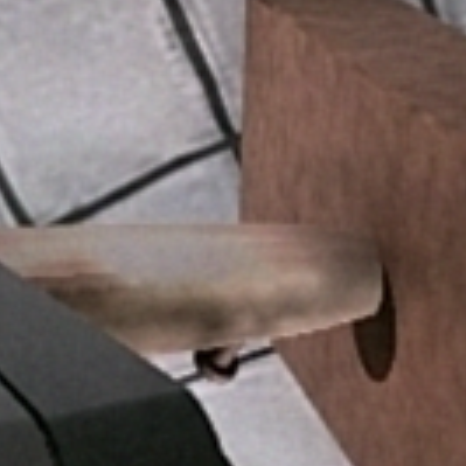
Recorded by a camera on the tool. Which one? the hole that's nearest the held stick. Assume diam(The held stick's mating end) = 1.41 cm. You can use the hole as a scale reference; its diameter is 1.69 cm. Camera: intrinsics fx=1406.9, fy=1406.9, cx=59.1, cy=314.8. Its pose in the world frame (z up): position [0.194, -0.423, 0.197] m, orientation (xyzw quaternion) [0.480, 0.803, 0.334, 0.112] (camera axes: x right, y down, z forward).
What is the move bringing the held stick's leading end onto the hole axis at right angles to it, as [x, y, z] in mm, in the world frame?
[6.3, 3.7, 0.0]
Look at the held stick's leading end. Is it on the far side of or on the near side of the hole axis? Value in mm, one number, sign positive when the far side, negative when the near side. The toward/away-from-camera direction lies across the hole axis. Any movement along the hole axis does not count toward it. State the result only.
-4.8
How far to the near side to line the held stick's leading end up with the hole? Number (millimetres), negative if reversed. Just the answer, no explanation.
-4.8
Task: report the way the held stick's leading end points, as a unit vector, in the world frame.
[-0.51, 0.86, 0.01]
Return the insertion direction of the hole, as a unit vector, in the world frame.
[-0.50, 0.86, 0.00]
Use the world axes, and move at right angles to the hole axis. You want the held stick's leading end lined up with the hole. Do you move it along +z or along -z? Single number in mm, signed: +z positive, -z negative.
0.0
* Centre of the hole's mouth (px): [372, 317]
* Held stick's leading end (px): [368, 273]
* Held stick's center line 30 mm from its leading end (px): [128, 291]
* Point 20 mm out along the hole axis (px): [218, 329]
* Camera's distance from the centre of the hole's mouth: 18.3 cm
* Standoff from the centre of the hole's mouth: 1.7 mm
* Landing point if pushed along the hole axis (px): [382, 272]
